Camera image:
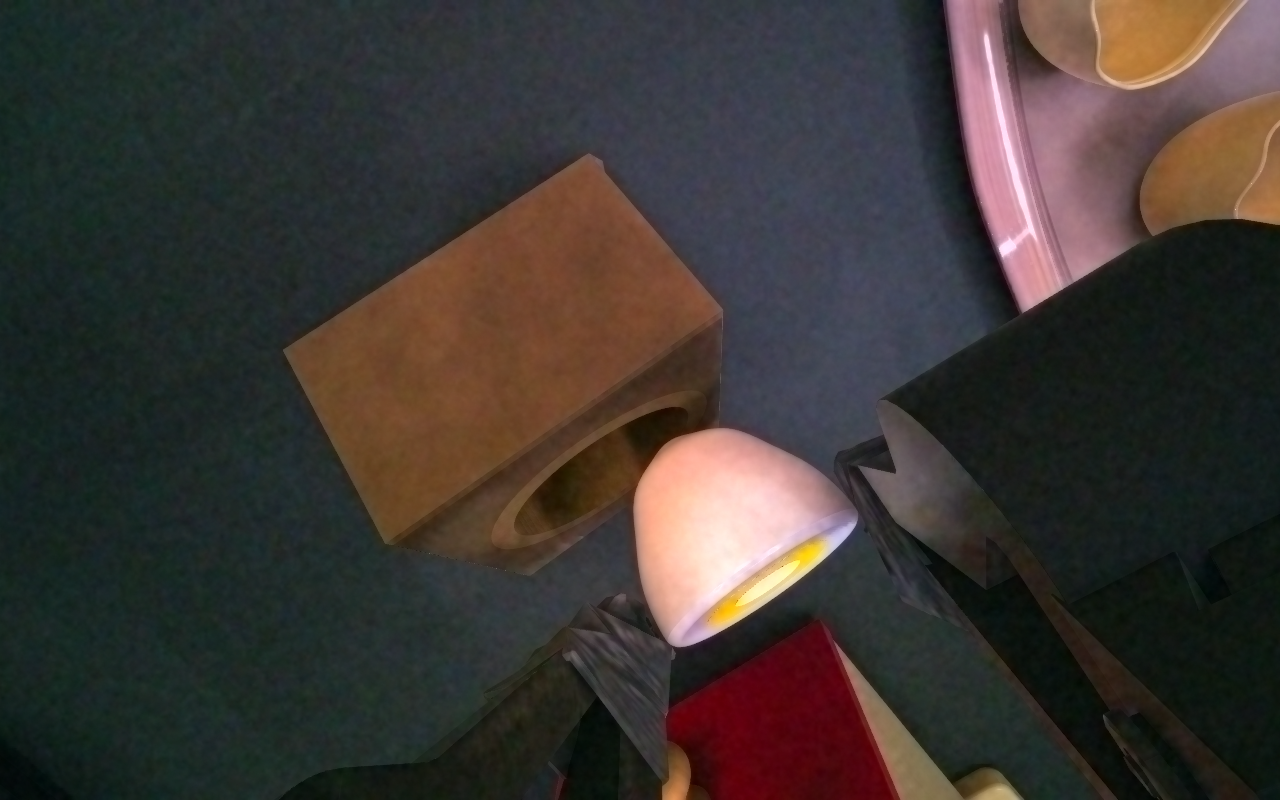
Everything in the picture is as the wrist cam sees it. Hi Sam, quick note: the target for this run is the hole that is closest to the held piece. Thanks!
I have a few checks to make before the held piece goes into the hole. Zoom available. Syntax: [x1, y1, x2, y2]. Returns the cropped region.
[340, 220, 820, 700]
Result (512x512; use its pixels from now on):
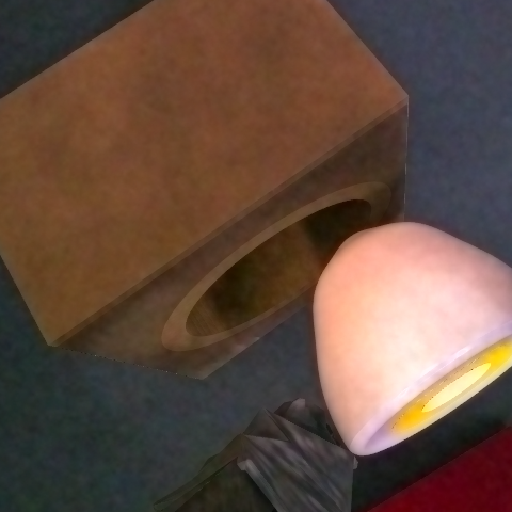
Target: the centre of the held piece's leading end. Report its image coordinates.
(351, 239)
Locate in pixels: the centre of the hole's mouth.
(282, 270)
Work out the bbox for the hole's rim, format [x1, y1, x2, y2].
[186, 199, 371, 336]
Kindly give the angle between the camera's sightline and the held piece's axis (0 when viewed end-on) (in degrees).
67°
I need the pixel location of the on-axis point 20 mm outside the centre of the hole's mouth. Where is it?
(346, 362)
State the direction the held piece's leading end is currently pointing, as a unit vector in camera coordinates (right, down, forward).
[-0.51, -0.73, 0.46]
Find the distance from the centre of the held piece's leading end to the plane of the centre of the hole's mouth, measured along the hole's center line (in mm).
3.0 mm
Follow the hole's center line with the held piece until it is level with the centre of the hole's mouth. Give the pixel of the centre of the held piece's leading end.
(342, 226)
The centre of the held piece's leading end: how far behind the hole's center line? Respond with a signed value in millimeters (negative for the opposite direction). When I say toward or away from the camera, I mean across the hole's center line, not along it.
-0.6
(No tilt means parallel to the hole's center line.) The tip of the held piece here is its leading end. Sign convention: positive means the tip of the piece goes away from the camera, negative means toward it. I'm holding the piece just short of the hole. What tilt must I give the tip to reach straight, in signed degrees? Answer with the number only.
-9
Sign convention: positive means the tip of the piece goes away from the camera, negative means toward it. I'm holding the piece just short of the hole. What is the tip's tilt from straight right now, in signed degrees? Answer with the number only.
9
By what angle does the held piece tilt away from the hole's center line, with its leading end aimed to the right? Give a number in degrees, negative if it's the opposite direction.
2
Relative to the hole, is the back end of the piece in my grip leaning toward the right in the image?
No
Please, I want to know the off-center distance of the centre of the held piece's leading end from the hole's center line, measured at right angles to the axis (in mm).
13.5 mm
